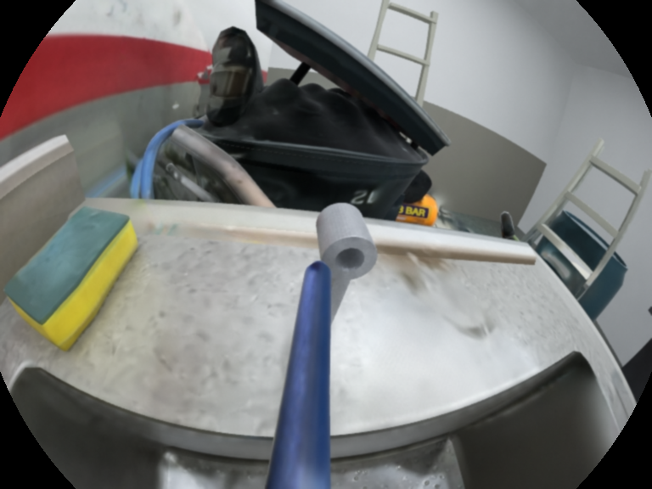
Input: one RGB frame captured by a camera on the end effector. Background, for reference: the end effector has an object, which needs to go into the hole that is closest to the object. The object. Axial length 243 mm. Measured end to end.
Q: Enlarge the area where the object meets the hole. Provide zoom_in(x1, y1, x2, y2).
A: zoom_in(230, 180, 410, 360)
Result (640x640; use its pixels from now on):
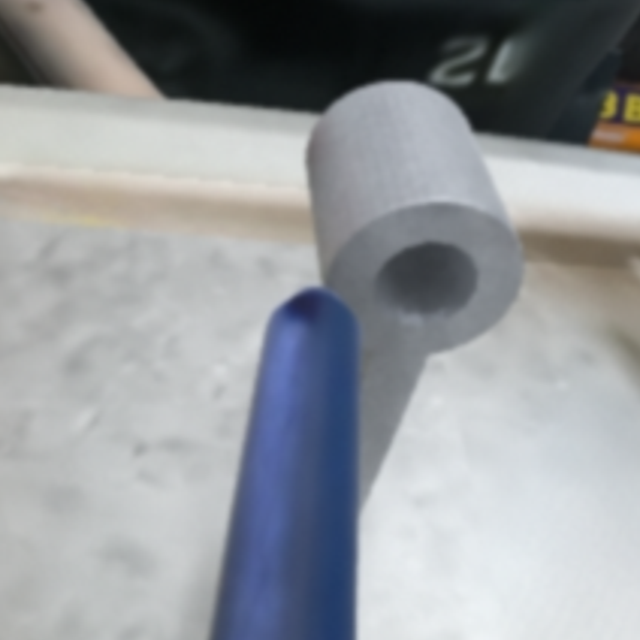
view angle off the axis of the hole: 42°
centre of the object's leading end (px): (316, 304)
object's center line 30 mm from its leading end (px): (295, 534)
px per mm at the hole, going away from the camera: 6.5
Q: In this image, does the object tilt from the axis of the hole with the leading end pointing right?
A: yes
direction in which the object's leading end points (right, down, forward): [0.04, -0.56, 0.83]
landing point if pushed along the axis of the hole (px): (313, 283)
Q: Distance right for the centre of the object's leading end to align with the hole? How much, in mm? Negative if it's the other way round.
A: 12
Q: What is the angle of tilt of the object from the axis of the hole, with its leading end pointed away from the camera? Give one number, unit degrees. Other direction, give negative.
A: 4
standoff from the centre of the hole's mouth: 4 mm
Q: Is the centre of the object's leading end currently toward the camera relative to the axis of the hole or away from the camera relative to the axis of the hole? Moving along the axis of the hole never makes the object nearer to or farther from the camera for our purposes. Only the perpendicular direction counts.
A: toward
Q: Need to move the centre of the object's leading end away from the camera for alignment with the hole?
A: yes
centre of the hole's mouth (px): (426, 285)
